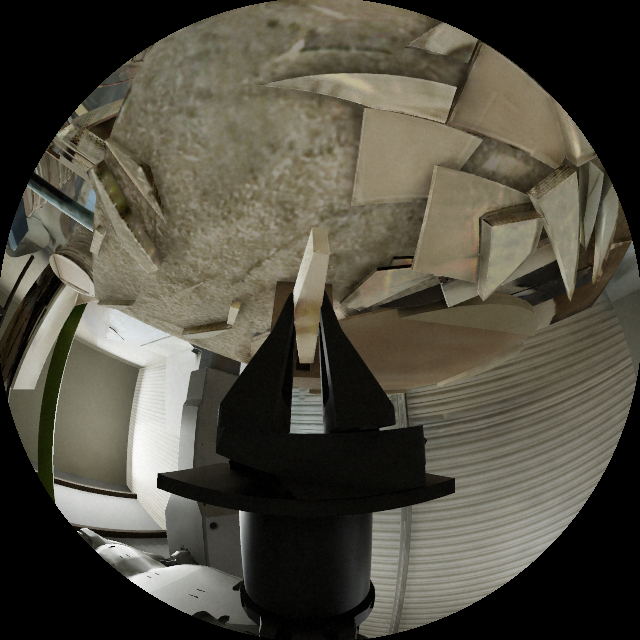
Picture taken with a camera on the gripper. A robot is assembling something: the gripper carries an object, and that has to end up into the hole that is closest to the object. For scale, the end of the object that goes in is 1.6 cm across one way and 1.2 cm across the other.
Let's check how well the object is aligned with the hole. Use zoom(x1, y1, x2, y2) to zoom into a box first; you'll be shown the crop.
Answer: zoom(250, 320, 350, 420)
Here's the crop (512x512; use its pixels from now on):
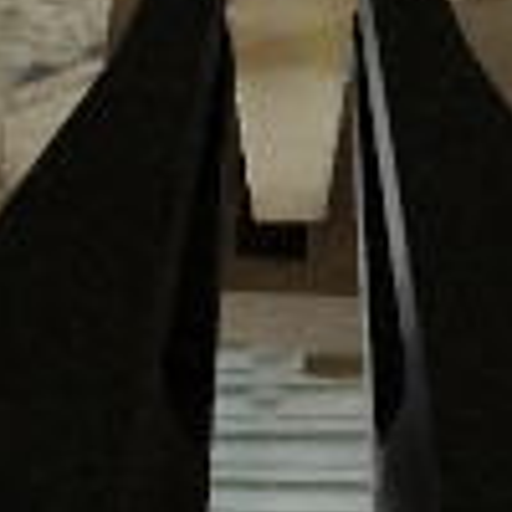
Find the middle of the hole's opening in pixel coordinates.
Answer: [273, 208]
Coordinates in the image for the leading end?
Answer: [288, 176]
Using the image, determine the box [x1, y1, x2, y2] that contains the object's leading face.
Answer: [253, 130, 324, 224]
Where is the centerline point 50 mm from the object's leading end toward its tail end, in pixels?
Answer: [294, 21]
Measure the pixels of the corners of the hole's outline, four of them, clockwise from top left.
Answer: [236, 157], [314, 160], [312, 260], [231, 257]
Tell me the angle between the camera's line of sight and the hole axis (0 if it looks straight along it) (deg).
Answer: 18°
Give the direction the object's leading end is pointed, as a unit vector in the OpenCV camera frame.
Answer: [-0.07, 0.51, 0.86]
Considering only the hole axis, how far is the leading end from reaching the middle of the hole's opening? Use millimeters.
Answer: Hard to tell from this far: about 0 to 13 mm. A closer look would settle it.
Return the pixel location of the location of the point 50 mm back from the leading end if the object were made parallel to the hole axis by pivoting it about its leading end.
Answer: [300, 34]
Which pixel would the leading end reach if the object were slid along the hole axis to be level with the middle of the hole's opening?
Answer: [287, 179]
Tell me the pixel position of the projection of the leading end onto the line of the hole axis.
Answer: [273, 205]
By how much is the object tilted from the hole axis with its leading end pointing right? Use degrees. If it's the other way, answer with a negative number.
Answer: 1
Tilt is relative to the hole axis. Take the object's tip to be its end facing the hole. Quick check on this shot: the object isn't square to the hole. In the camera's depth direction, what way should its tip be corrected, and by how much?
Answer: Away from the camera, 2°
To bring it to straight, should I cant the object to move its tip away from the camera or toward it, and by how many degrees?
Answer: Tip away from the camera, 2°
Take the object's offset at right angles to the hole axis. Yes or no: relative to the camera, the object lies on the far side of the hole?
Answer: Yes
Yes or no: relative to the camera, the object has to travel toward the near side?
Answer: Yes
